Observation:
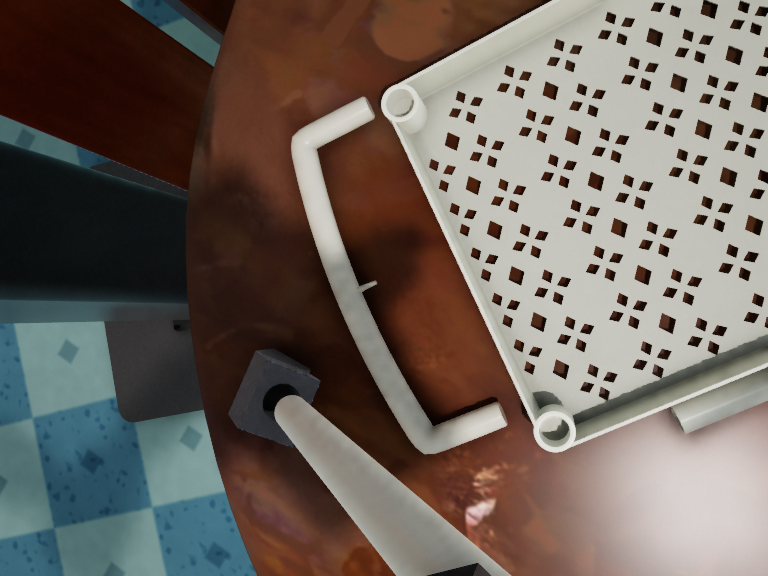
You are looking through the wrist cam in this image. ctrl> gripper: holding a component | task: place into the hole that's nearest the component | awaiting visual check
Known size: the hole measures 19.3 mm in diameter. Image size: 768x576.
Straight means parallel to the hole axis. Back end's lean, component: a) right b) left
b

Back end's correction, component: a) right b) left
a

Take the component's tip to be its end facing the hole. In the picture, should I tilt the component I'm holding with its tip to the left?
Yes

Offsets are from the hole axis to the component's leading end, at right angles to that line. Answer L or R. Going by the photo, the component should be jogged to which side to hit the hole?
R

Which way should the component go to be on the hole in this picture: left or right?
right

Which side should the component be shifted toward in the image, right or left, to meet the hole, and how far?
Right, 2.2 mm

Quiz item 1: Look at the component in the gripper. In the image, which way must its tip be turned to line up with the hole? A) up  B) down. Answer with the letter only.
A

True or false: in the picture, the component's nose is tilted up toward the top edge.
False

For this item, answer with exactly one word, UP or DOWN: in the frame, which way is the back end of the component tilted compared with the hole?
UP

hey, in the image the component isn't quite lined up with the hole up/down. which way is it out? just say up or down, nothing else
up

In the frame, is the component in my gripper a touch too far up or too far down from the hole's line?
up

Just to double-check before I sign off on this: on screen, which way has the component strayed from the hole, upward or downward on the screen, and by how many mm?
Upward, 2.4 mm
